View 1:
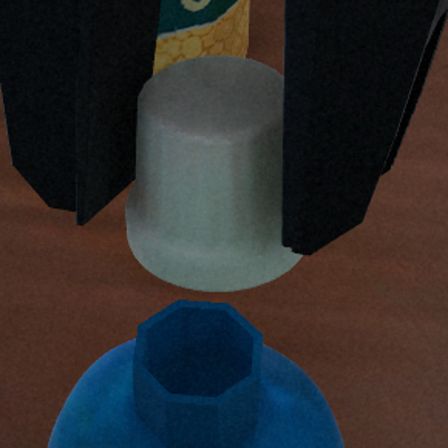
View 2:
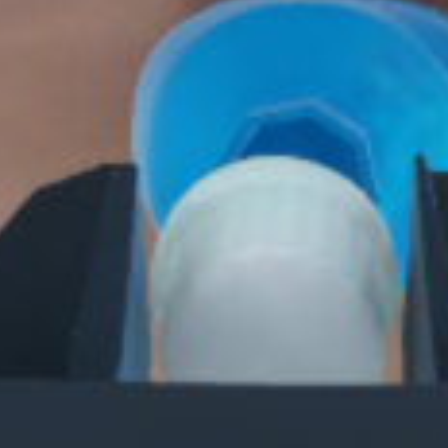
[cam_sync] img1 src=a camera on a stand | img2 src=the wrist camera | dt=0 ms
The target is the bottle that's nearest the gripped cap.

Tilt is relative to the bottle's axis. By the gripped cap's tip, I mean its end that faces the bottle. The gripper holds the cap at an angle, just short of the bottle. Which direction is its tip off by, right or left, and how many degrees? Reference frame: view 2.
Left, 3.5 degrees
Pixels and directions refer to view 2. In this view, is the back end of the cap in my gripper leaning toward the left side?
No
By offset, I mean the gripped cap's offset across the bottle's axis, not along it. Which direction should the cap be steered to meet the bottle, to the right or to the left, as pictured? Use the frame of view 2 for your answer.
It should be steered to the right.
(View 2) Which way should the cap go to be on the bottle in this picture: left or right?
right
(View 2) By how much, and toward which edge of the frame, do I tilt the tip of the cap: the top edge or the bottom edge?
7.0° toward the bottom edge
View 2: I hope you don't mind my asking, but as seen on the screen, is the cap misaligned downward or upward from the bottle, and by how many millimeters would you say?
Downward, 6.2 mm
